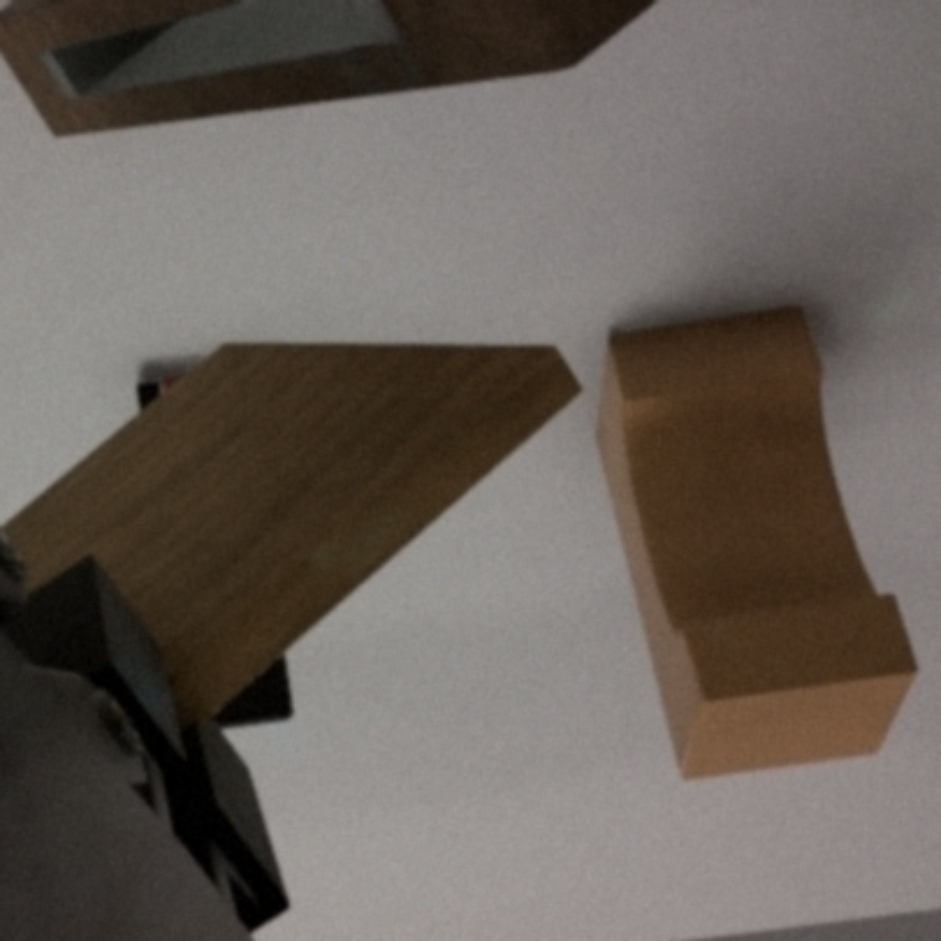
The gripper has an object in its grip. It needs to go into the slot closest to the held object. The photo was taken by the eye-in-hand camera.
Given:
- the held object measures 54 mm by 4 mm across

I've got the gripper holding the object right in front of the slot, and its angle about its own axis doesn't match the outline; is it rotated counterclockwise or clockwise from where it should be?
It's rotated 2.6° counterclockwise from where it should be.

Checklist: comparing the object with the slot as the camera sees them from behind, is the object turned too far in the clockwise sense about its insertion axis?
No

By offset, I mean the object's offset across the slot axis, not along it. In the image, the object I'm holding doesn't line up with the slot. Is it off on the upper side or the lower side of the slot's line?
lower

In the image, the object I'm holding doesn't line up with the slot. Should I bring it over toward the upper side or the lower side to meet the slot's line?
upper
